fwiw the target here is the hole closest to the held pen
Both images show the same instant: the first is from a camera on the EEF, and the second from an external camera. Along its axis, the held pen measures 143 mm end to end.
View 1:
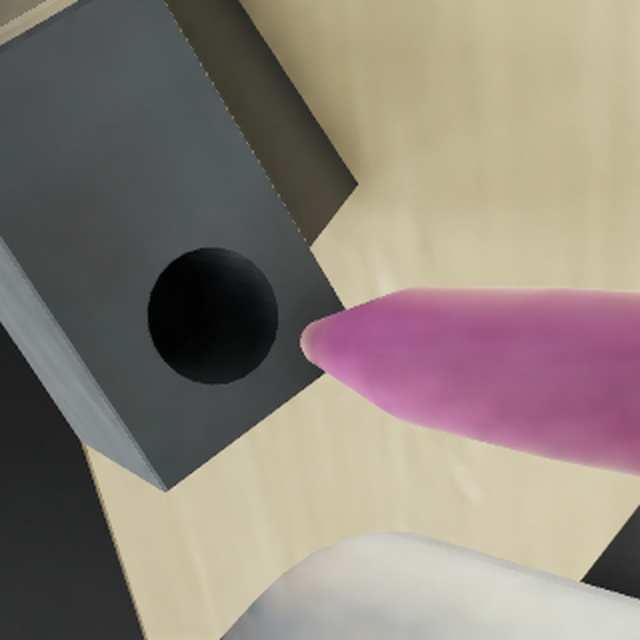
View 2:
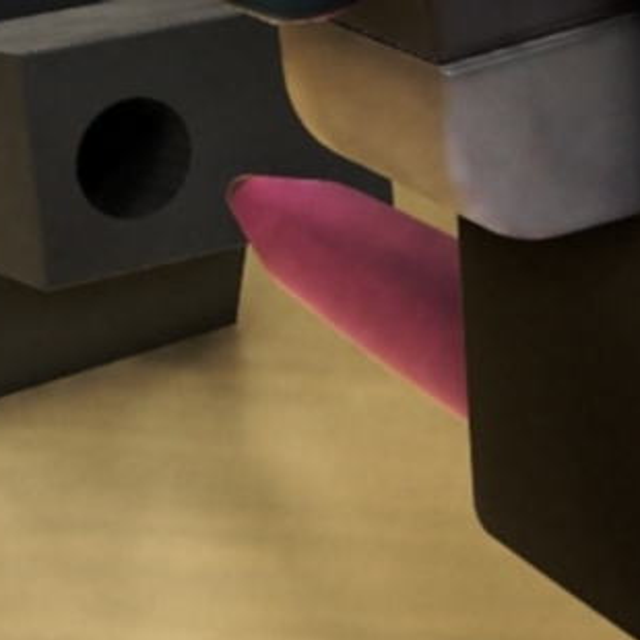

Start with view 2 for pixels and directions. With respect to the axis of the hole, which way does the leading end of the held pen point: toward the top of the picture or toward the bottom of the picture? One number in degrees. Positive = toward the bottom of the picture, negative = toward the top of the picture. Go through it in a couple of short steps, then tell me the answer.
Leading end at (239, 189)
20 mm back along its center line: (357, 262)
If it were straight, that would be at (371, 221)
The difference has a component of 43.9 px toward the bottom of the picture
At about 13.11 px/mm, that's 43.9 / 13.11 = 3.3 mm
Its tail end leans asin(3.3 / 20) = 9° that way, so its leading end points toward the top of the picture
Final answer: -9

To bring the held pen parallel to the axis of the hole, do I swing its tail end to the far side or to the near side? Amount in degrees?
0°

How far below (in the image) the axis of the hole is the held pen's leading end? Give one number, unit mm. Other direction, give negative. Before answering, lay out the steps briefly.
Leading end at (239, 189), hole at (134, 158)
Gap along the axis ≈ 20.2 mm
Pushed straight in, it lands at (131, 164)
Its miss has a component of 6.0 px toward the bottom of the picture
Scale that way ≈ 10.72 px/mm
Offset = 6.0 / 10.72 = 0.6 mm
Final answer: 0.6

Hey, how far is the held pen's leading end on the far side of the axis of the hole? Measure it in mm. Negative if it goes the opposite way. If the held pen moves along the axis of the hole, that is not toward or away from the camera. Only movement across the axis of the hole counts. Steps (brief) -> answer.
View 2: leading end at (239, 189), hole at (134, 158)
View 1: leading end at (313, 341), hole at (214, 316)
Let g be the gap along the axis, d the offset away from view 2's camera, and s the offset downward in view 2
s ≈ 0.6 mm
In view 2 it looks 9.4 mm out along the axis: 0.47 g + 0.88 d = 9.4
In view 1 it looks 7.6 mm out along the axis: 0.35 g - 0.42 d + 0.84 s = 7.6
Solving: g = 20.2 mm, d = -0.1 mm
Final answer: -0.1
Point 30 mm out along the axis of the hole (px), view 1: (361, 355)
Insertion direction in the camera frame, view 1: [-0.50, -0.03, 0.87]
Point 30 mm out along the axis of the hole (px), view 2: (304, 198)
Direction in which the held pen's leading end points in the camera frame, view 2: [-0.32, -0.41, 0.86]
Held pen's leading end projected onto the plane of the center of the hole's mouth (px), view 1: (220, 317)
